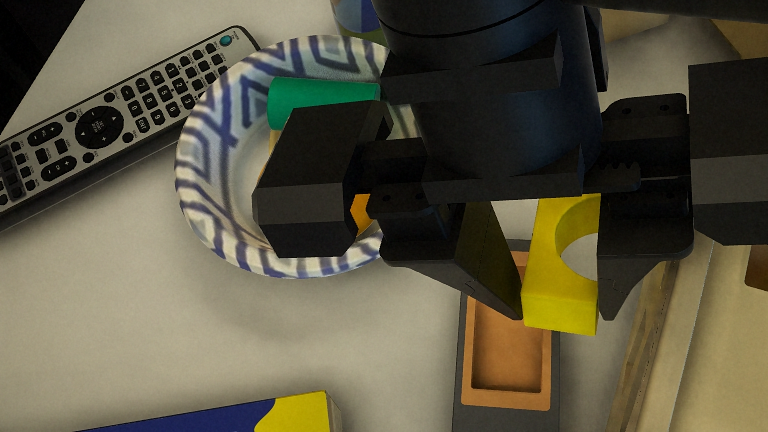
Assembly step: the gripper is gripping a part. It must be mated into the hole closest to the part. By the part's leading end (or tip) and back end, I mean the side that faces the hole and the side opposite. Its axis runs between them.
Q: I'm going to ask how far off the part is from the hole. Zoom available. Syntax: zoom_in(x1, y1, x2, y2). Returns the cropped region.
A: zoom_in(380, 92, 720, 432)
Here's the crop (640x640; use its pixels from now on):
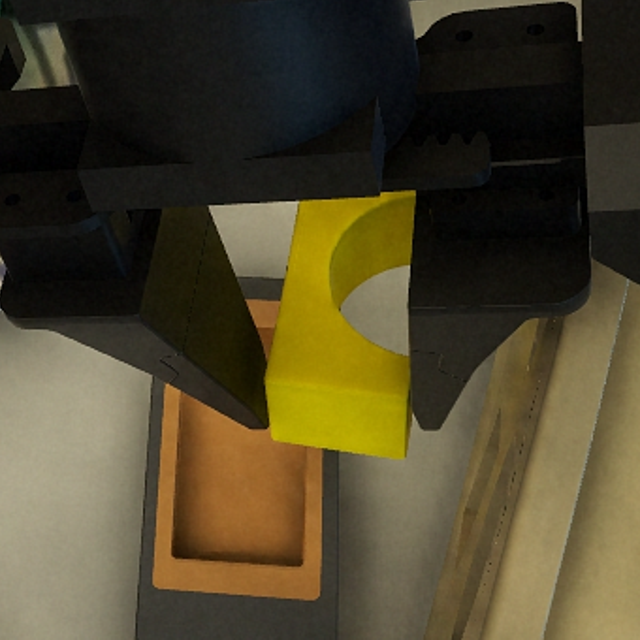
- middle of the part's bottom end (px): (358, 333)
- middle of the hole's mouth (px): (241, 440)
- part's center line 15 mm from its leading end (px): (355, 300)
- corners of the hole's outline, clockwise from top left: (183, 323), (308, 329), (304, 567), (170, 557)
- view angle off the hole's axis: 19°
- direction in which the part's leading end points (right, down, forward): [0.22, 0.53, 0.82]
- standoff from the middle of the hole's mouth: 44.4 mm
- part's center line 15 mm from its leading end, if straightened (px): (363, 306)
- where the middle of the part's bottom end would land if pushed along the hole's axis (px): (343, 399)

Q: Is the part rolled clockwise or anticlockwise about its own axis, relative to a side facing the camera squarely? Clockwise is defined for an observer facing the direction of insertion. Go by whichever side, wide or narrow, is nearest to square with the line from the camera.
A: clockwise

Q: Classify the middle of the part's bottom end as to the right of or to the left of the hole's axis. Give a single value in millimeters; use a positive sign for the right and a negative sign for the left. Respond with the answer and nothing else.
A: 23.9

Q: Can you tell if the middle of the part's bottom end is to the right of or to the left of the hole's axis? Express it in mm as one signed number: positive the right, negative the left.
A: 23.9

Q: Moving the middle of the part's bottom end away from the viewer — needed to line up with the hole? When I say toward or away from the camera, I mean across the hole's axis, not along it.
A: no

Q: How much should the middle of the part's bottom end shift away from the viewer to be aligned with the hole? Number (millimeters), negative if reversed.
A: -15.1

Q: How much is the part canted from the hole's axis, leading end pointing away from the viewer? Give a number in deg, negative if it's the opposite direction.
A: -5

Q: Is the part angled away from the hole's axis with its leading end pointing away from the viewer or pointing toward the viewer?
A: toward

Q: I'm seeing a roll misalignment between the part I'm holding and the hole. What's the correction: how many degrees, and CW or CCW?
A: 8° CCW

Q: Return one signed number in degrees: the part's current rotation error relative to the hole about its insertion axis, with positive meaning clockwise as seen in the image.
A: 8

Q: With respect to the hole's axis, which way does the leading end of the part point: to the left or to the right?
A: right

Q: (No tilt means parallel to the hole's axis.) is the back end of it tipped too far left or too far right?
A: left
